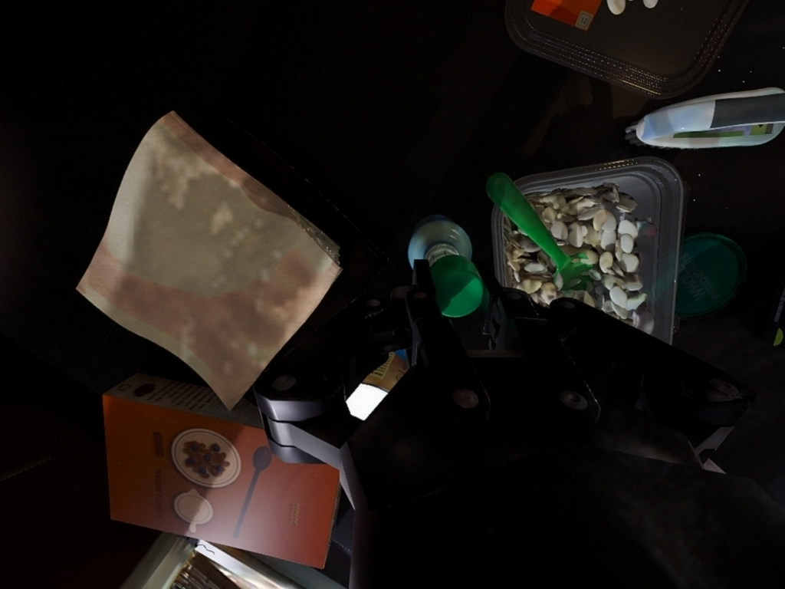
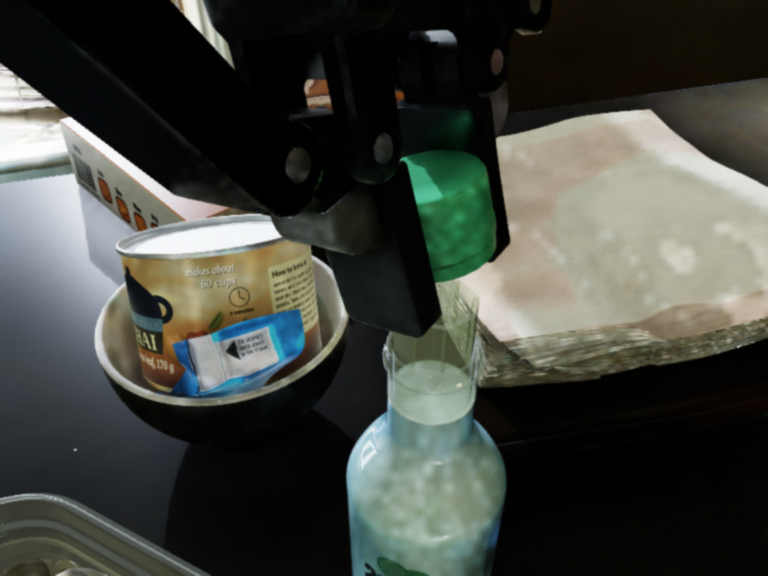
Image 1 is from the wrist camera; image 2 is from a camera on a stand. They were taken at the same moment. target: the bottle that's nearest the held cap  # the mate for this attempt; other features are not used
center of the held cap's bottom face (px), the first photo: (451, 277)
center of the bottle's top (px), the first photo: (445, 272)
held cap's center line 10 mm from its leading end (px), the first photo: (454, 286)
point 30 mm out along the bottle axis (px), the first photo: (449, 286)
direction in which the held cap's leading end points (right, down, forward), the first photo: [0.00, -0.47, 0.88]
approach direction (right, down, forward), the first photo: [0.09, -0.29, 0.95]
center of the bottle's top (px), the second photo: (436, 301)
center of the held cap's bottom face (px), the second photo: (439, 250)
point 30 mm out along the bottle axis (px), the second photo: (443, 190)
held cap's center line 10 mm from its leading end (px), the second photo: (431, 210)
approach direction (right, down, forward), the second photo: [0.00, 0.79, 0.62]
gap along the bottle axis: 16.3 mm
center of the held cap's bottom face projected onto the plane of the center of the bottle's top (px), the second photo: (436, 306)
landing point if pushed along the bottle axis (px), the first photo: (448, 270)

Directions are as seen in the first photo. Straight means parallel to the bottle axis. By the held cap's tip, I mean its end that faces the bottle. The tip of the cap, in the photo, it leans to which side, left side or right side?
left

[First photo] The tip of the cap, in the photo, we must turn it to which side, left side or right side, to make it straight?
right

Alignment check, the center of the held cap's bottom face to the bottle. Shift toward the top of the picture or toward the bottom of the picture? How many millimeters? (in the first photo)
1.0 mm down

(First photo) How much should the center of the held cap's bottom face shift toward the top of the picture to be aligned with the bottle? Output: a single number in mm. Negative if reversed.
-1.0

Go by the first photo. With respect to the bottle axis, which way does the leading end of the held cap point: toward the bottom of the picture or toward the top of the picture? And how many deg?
11 degrees up
